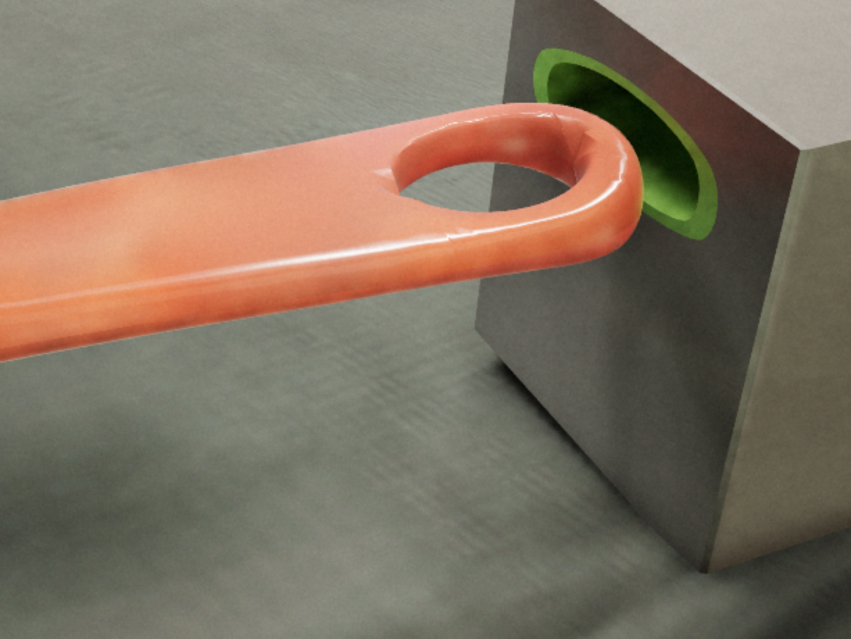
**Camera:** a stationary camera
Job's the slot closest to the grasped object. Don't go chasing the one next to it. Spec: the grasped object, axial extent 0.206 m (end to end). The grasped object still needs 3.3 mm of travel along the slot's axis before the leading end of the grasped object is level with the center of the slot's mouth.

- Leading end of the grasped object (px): [620, 159]
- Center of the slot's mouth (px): [618, 133]
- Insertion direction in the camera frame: [0.92, -0.19, 0.34]
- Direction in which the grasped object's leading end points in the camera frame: [0.93, -0.18, 0.32]
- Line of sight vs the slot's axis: 57°
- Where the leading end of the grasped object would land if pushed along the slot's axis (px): [649, 153]
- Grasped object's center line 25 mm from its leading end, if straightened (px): [391, 209]
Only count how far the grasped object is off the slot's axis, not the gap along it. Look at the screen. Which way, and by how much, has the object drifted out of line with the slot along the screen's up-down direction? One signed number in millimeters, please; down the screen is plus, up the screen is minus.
+2.6 mm
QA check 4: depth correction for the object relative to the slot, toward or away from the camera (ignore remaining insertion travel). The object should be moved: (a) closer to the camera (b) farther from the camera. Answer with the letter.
b
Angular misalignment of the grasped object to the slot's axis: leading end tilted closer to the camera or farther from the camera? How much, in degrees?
1° closer
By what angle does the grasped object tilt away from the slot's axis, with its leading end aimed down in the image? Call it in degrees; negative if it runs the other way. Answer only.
+1
